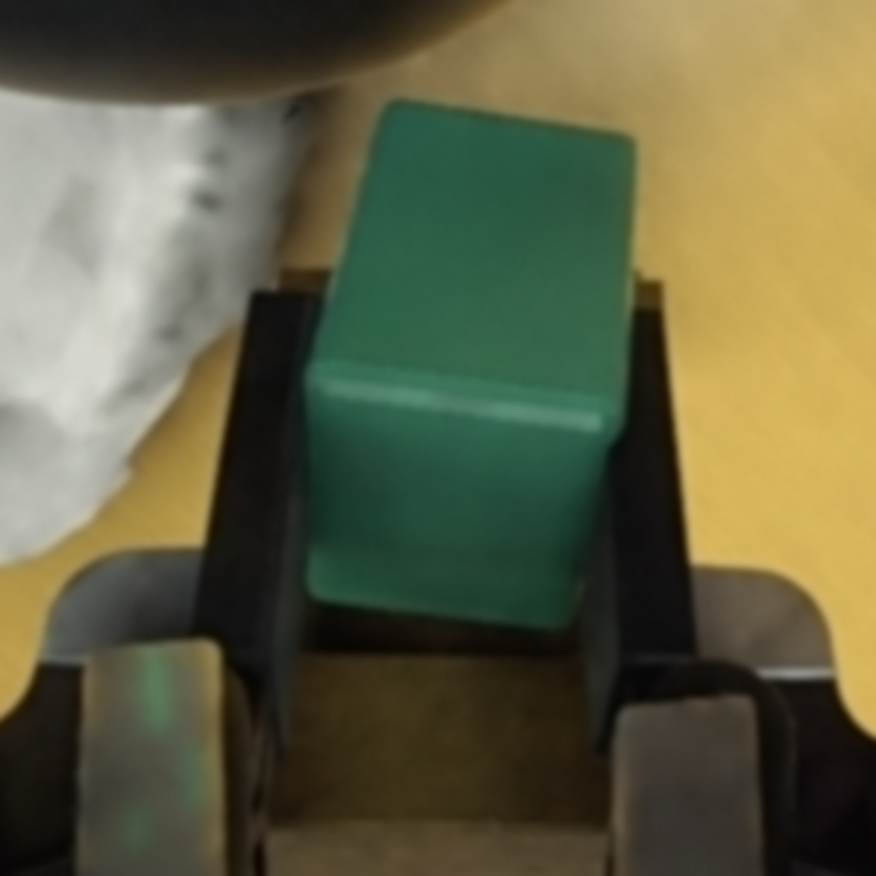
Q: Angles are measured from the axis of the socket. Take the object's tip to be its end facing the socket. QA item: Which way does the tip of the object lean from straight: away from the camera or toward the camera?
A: The tip leans 4° toward the camera.
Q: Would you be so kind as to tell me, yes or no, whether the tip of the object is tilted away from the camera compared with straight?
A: No
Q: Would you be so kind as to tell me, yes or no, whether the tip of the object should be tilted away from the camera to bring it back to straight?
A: Yes
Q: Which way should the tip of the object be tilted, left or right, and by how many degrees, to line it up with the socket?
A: Right, 6 degrees
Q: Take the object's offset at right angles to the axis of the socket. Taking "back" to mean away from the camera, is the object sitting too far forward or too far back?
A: too far forward
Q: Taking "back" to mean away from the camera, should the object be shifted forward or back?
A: back
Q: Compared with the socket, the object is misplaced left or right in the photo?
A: Right
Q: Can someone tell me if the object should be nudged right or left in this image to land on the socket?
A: It should be nudged left.
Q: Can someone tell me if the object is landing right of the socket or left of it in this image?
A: It's landing right of it.
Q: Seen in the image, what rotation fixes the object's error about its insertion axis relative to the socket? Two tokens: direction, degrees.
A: anticlockwise 4
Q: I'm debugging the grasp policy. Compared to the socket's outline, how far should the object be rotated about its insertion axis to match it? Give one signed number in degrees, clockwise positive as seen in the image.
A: -4°
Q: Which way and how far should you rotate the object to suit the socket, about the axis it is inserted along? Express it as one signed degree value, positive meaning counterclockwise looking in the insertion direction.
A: +4°
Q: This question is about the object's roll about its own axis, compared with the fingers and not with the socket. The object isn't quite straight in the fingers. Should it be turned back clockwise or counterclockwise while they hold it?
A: It should be turned back counterclockwise, 6 degrees.
